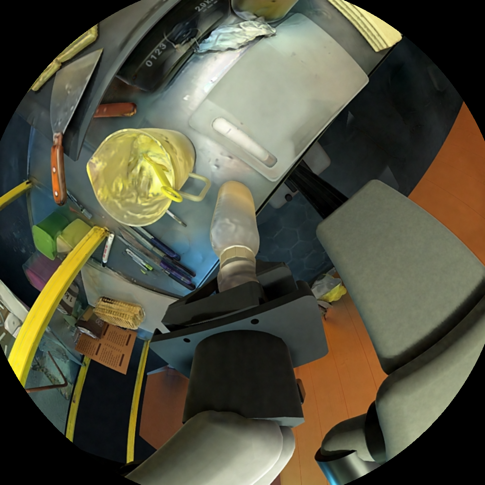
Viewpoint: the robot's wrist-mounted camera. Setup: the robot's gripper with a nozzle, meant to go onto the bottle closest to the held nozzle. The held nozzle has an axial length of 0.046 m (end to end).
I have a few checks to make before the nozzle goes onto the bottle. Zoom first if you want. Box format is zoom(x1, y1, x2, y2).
zoom(200, 230, 300, 330)
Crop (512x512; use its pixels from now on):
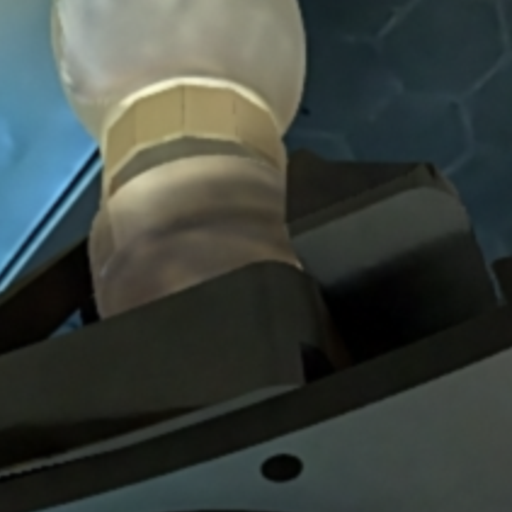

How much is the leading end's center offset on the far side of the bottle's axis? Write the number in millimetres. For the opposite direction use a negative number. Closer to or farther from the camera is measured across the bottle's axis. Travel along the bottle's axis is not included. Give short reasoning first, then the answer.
Leading end at [198, 232], bottle at [195, 203]
Gap along the axis ≈ 8.0 mm
Pushed straight on, it lands at [197, 203]
Its miss has a component of 0.2 px further from the camera
Scale that way ≈ 3.48 px/mm
Offset = 0.2 / 3.48 = 0.1 mm
Answer: 0.1

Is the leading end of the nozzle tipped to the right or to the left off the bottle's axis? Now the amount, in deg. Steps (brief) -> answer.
Leading end at [198, 232]
10 mm back along its center line: [204, 271]
If it were straight, that would be at [199, 270]
The difference has a component of 4.8 px to the right
At about 5.29 px/mm, that's 4.8 / 5.29 = 0.9 mm
Its rear end leans asin(0.9 / 10) = 5° that way, so its leading end points to the left
Answer: Left, 5°

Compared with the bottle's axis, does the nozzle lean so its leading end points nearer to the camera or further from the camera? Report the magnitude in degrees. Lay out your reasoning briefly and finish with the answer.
If it were straight, the nozzle would be seen about 47° from end-on
It's seen about 48° from end-on
Its rear end leans 48 - 47 = 1° further from the camera, so its leading end points nearer to the camera
Answer: Nearer, 1°

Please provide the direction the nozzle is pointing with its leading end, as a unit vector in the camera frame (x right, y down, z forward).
[-0.13, -0.60, 0.79]

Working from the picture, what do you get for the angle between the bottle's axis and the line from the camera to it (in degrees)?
45°

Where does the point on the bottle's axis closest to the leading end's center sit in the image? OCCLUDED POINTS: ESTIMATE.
[196, 232]
